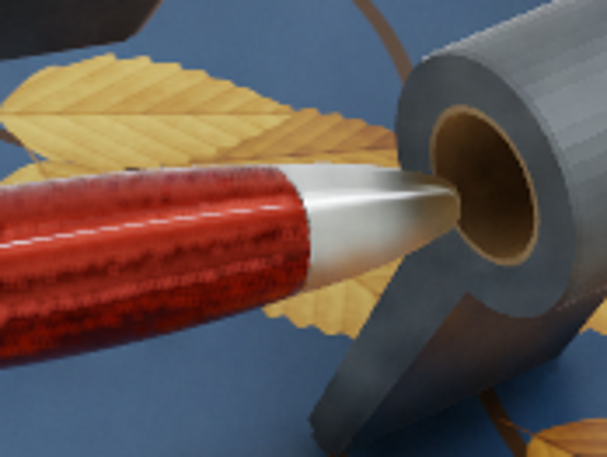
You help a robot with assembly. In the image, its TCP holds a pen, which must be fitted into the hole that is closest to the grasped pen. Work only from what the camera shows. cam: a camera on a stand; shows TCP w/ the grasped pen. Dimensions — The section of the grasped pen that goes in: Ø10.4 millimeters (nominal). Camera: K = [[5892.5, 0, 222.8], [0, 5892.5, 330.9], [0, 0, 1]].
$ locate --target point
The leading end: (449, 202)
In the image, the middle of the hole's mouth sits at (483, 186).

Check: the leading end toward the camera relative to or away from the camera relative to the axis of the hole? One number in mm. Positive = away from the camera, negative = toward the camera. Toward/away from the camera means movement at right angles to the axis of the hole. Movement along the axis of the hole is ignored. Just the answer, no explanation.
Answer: 2.1
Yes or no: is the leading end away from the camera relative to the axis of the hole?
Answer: Yes
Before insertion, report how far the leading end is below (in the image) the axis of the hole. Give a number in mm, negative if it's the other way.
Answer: 0.1
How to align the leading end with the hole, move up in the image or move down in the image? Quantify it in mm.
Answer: Up, 0.1 mm
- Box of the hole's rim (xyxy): [434, 112, 534, 259]
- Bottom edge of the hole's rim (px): (515, 258)
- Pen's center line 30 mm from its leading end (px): (104, 261)
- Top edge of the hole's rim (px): (452, 114)
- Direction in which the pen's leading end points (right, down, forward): [0.87, -0.16, 0.47]
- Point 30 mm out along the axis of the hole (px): (170, 323)
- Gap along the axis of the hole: 2.1 mm
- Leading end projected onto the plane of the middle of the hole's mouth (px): (471, 193)
